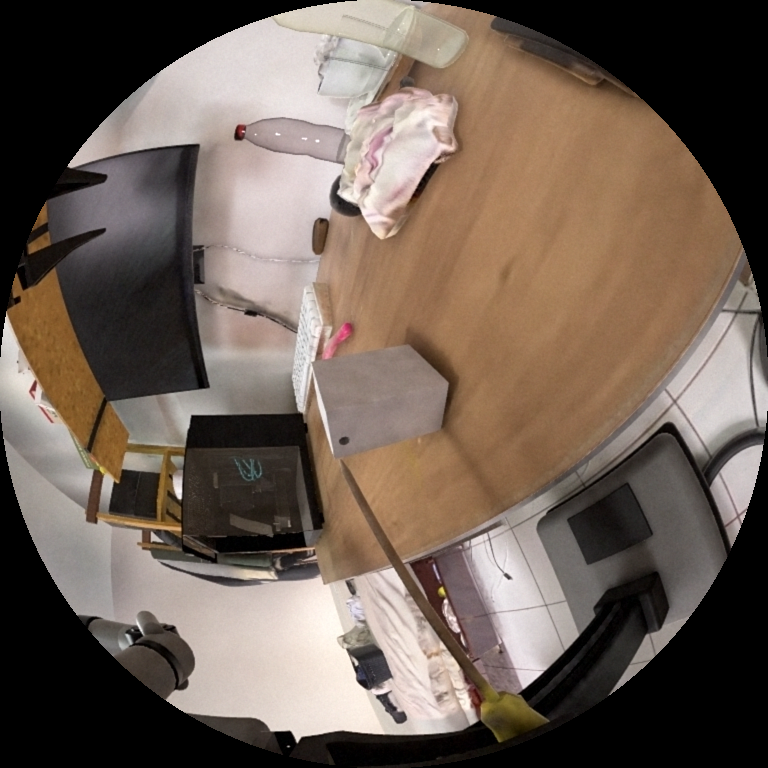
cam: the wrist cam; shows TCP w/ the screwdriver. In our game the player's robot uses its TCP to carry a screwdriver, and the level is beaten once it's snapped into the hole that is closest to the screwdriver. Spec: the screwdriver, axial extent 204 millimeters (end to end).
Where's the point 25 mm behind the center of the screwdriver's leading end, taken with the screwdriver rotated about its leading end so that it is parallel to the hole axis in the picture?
[355, 502]
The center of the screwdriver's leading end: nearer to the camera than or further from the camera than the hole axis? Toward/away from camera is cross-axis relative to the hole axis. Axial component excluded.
further
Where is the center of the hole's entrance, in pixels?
[344, 440]
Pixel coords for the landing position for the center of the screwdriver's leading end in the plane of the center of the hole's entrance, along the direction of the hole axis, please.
[339, 456]
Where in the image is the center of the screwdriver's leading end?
[340, 460]
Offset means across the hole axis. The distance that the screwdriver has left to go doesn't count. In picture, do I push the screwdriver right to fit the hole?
Yes
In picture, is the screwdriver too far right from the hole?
No
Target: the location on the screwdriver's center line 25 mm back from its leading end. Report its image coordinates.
[362, 502]
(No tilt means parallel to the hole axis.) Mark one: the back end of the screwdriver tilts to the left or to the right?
right
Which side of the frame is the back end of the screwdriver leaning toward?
Right
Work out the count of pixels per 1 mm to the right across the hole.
2.1
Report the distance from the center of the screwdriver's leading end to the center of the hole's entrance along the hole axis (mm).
2
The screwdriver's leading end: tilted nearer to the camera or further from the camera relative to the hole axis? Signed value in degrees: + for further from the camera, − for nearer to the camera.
-5
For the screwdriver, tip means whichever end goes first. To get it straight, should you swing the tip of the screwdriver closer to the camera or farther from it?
farther
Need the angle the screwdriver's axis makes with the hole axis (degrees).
8
